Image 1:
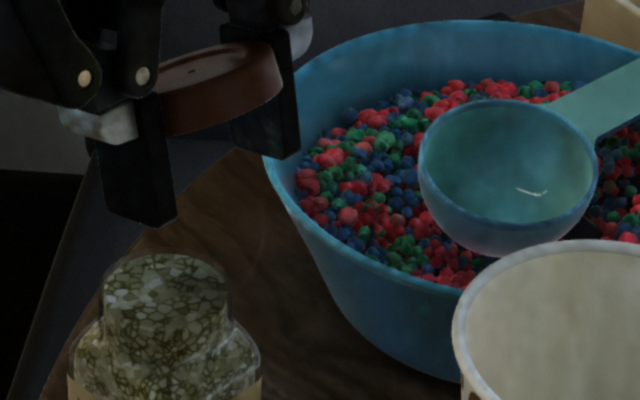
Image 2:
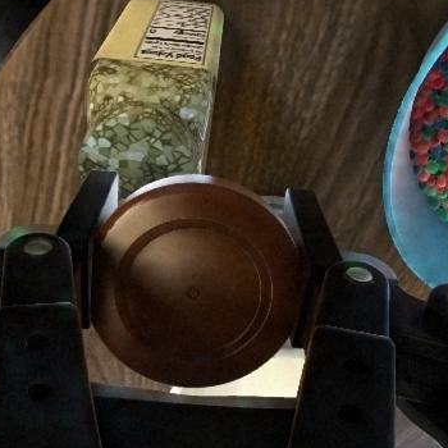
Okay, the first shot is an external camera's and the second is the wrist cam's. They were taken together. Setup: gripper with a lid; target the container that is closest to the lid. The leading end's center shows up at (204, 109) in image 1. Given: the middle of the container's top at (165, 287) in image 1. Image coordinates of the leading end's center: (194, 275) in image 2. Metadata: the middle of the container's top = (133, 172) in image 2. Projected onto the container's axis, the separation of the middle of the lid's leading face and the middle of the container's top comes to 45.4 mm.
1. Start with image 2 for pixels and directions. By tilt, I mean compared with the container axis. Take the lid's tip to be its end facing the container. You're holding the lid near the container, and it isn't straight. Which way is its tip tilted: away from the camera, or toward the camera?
away
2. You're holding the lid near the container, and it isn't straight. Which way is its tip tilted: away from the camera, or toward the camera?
away
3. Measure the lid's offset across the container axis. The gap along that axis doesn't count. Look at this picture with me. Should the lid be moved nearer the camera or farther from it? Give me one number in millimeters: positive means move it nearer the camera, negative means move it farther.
-9 mm
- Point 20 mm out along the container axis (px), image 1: (165, 229)
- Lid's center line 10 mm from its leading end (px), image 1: (192, 74)
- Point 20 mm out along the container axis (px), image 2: (120, 215)
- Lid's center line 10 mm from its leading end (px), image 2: (193, 291)
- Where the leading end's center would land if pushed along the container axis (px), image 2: (207, 160)
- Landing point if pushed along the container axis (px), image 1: (202, 244)
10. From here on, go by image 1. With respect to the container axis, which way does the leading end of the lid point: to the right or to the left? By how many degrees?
Right, 18 deg
